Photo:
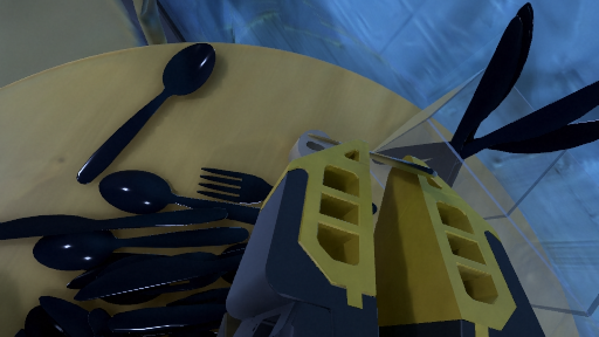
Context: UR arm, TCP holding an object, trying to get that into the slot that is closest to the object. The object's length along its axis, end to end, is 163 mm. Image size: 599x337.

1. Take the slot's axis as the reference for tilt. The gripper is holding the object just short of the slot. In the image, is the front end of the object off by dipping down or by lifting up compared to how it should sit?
up
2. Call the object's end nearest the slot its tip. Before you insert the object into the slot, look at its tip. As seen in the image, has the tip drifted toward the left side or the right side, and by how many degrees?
The right side, 2 degrees
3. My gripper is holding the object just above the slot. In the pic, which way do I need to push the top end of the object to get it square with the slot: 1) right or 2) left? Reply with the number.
1
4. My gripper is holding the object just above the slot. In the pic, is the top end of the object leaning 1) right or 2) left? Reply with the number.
2
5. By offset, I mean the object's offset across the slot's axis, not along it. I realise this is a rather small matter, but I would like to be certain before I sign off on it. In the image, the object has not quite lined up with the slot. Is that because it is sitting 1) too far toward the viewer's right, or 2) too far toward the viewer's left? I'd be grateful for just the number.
2
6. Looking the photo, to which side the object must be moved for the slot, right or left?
Right
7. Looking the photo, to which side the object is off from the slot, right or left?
Left
